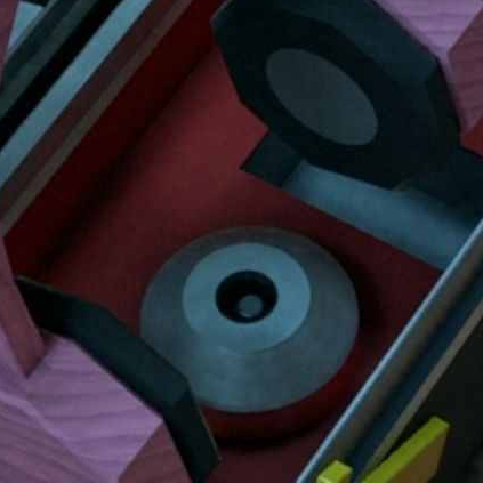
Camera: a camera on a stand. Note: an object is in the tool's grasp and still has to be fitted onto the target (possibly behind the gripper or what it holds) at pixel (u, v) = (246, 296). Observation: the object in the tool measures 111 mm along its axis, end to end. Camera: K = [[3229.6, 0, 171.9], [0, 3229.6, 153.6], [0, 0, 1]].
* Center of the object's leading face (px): x=250, y=319
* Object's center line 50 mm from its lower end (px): x=166, y=112
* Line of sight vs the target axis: 32°
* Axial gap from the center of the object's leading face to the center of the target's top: 12.5 mm
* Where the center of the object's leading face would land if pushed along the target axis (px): x=255, y=357
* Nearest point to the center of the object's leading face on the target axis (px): x=241, y=257

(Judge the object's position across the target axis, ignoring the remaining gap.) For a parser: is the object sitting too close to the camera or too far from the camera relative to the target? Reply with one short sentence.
It is too close to the camera.

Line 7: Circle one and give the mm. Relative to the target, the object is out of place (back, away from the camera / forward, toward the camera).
Forward, toward the camera, 12.4 mm

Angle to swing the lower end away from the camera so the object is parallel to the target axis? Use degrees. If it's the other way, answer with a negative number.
11
